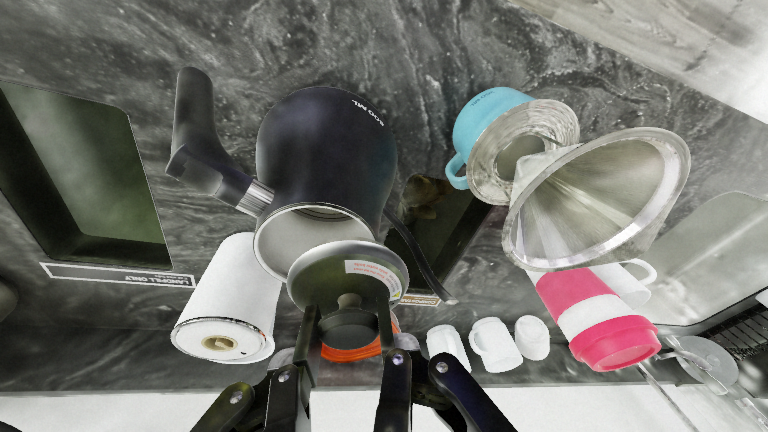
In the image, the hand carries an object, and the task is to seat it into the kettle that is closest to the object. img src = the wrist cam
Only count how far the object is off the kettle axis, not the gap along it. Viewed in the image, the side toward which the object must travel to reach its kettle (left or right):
Left
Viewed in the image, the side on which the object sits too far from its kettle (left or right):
Right
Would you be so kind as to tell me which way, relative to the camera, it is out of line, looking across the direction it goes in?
Away from the camera
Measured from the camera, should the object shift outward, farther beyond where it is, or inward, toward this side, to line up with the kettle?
Inward
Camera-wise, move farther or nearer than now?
Nearer
